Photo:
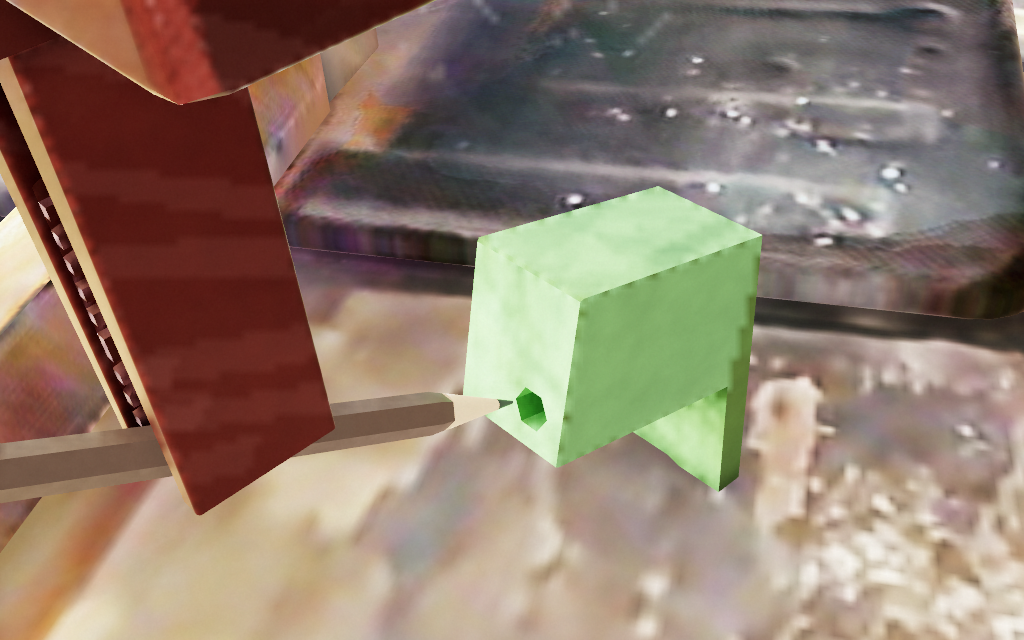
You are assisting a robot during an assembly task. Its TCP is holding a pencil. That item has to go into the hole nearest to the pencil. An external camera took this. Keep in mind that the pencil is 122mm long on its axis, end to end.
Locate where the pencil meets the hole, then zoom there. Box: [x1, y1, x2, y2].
[370, 310, 540, 480]
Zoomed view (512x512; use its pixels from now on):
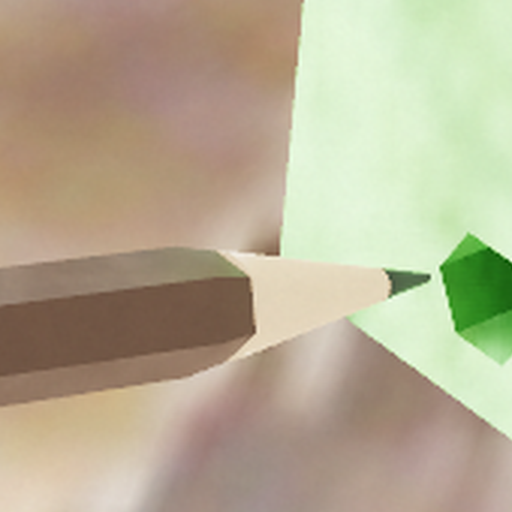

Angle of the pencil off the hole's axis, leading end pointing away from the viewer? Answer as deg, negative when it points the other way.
9

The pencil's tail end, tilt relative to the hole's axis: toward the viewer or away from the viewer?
Toward

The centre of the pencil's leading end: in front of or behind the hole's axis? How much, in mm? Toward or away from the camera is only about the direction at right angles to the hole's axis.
0 mm

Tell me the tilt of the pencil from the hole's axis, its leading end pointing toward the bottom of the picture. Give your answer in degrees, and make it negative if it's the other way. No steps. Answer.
10

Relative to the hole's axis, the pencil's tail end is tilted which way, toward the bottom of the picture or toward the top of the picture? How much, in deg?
Up, 10°

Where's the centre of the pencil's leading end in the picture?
(427, 277)

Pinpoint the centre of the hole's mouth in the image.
(485, 299)

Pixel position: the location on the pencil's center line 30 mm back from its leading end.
(20, 334)

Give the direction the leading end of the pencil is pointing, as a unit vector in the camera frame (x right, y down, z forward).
[0.71, -0.05, 0.70]

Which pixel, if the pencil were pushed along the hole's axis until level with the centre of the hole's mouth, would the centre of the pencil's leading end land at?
(468, 260)

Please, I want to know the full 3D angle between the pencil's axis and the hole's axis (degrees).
13°
